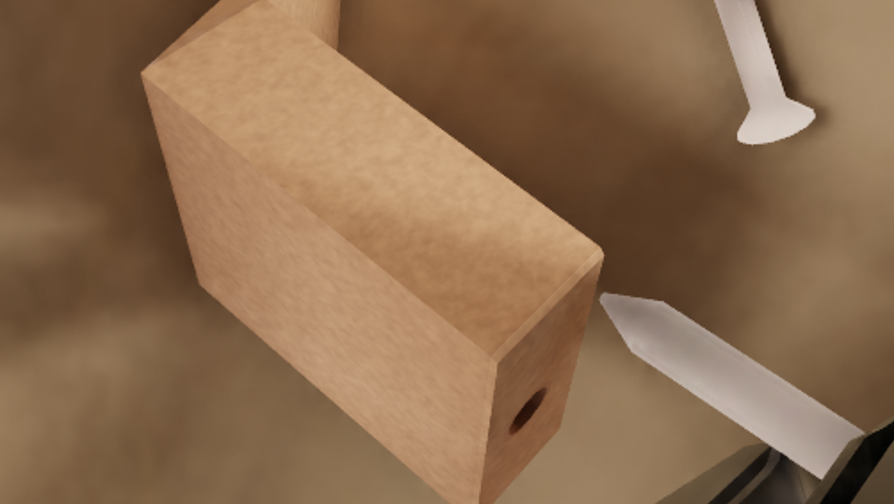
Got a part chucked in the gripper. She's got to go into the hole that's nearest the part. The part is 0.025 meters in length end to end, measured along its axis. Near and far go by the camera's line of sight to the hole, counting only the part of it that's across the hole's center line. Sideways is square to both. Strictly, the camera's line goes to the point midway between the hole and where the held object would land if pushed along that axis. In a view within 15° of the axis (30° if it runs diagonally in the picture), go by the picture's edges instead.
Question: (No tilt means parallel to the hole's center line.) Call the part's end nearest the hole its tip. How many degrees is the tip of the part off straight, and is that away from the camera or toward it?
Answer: 4°, away from the camera

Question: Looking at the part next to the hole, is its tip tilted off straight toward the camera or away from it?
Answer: Its tip is tilted off away from the camera.

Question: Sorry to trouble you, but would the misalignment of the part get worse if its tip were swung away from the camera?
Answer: Yes

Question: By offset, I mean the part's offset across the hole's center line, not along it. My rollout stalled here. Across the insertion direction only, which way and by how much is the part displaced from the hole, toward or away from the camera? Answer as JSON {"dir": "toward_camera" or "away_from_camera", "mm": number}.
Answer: {"dir": "toward_camera", "mm": 14}

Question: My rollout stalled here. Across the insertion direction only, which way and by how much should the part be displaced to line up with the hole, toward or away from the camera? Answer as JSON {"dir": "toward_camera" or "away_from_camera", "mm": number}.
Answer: {"dir": "away_from_camera", "mm": 14}

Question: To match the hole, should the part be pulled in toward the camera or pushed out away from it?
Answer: Pushed out

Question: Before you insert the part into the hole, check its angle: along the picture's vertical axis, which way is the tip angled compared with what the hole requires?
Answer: Down

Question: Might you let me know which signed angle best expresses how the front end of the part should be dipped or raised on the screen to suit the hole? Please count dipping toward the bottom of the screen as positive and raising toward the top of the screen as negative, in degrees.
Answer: -3°

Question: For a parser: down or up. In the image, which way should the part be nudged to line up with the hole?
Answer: down

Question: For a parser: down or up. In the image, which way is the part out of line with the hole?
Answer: up
